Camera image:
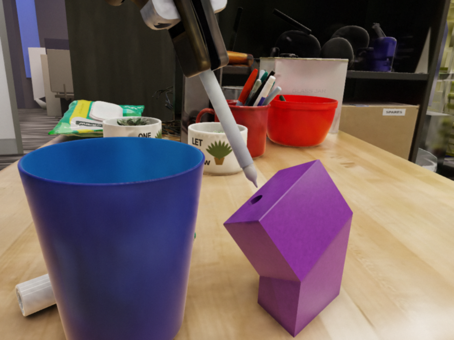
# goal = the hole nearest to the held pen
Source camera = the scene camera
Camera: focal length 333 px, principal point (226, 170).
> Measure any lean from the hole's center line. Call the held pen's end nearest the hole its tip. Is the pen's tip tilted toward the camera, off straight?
Yes.

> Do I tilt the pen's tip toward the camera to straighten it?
No.
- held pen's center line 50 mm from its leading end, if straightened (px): (206, 113)
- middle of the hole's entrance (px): (255, 200)
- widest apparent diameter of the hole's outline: 17 px
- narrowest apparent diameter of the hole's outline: 5 px
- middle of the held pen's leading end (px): (257, 187)
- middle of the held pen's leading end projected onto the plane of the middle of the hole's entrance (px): (263, 197)
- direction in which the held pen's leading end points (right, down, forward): [0.41, 0.91, 0.06]
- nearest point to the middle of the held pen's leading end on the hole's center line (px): (248, 190)
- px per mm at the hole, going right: 1.7

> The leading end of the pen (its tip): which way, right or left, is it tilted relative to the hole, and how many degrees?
Left, 10°

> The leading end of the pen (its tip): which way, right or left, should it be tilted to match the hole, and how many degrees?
Right, 10°
